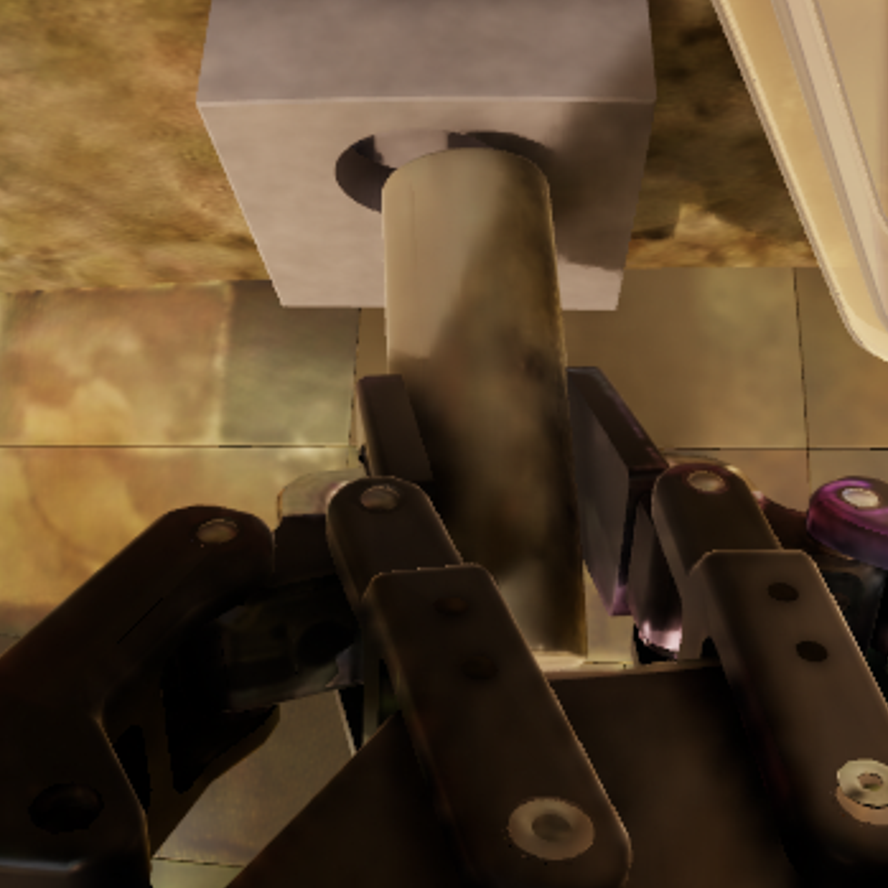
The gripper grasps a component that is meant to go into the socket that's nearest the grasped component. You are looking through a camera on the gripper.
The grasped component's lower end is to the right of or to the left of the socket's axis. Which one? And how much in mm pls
6.9 mm right

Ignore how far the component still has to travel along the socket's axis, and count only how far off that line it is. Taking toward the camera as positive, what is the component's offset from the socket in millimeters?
3.5 mm

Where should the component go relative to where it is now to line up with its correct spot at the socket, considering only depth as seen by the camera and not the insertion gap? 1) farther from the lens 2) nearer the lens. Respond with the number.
1

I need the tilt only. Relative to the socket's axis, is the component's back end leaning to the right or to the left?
right

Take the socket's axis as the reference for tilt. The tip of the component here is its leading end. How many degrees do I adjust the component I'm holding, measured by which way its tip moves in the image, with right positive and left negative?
5°
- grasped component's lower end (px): (464, 189)
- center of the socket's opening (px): (423, 177)
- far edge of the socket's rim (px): (423, 220)
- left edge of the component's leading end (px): (381, 193)
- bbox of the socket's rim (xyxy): [334, 128, 513, 220]
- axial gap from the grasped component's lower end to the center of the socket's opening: 4.3 mm
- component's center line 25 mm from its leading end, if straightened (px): (461, 328)
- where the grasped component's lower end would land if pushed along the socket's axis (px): (465, 167)
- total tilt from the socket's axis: 5°
